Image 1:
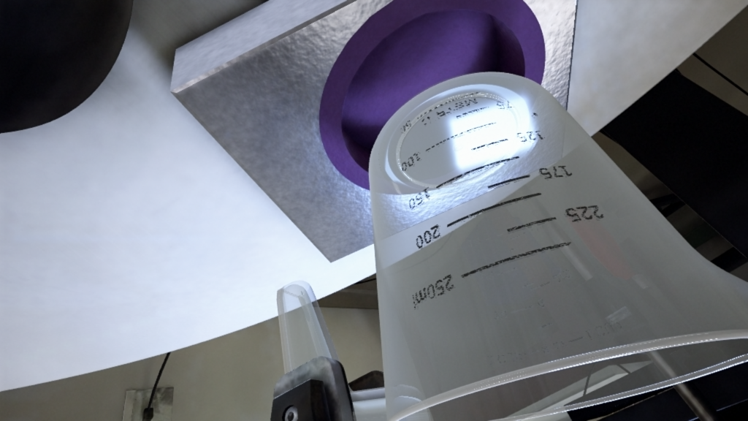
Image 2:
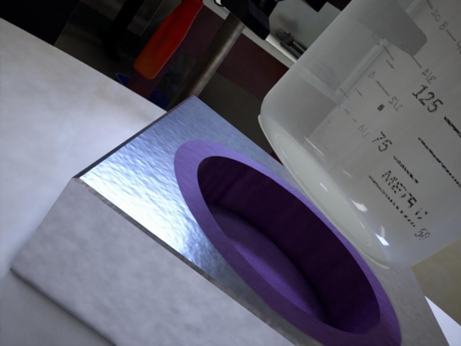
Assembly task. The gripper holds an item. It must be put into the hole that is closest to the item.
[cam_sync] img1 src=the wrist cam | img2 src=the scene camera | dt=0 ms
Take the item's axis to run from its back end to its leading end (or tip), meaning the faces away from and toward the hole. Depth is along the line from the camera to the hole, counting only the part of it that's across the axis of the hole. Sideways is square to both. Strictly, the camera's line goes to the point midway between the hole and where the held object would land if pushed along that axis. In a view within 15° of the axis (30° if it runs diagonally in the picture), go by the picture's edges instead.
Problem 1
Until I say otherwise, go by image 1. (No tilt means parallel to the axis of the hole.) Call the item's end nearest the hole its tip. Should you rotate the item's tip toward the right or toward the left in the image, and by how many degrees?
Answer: Toward the left, 9°
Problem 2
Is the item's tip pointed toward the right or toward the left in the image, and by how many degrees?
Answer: Toward the right, 9°
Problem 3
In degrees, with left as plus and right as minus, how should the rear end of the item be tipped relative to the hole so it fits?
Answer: -9°
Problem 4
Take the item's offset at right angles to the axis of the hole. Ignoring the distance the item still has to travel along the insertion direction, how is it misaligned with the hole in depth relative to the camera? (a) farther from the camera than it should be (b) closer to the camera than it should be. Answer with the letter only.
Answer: a
